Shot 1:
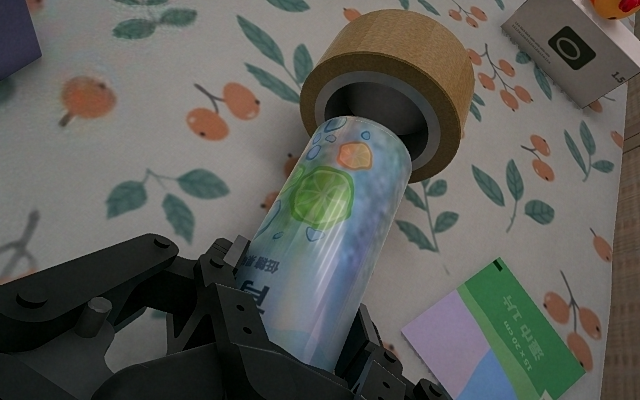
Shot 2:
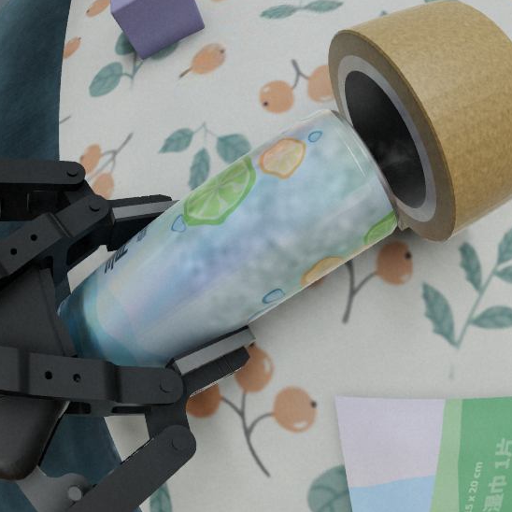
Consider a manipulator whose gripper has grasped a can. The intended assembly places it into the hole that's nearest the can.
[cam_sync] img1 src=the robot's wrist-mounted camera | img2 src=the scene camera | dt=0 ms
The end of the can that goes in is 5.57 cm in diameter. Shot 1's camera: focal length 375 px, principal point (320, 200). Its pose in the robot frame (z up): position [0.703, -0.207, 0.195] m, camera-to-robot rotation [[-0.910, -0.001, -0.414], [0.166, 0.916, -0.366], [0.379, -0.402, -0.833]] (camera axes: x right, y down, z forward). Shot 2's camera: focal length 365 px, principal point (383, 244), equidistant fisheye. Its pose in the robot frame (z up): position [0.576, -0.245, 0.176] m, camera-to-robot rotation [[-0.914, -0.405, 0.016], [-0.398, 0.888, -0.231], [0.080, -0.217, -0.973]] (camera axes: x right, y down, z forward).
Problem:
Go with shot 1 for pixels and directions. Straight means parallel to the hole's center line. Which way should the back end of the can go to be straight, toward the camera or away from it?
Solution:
Toward the camera, by 6°.
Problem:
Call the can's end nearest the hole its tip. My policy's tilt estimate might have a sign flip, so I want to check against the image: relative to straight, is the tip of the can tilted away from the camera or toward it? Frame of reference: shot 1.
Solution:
The tip is tilted toward the camera.
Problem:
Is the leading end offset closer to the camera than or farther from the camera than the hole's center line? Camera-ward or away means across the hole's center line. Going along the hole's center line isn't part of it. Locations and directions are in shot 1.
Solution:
farther
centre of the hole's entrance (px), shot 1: (374, 128)
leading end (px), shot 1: (364, 149)
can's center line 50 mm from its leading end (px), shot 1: (327, 225)
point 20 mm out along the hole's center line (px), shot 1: (361, 154)
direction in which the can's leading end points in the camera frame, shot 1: [0.41, -0.80, 0.44]
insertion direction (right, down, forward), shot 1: [0.39, -0.75, 0.54]
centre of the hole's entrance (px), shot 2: (381, 141)
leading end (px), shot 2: (366, 164)
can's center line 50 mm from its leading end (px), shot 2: (257, 233)
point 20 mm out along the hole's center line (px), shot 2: (334, 165)
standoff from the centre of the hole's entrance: 7.5 mm
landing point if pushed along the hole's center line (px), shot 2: (382, 156)
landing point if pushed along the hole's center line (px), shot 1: (369, 140)
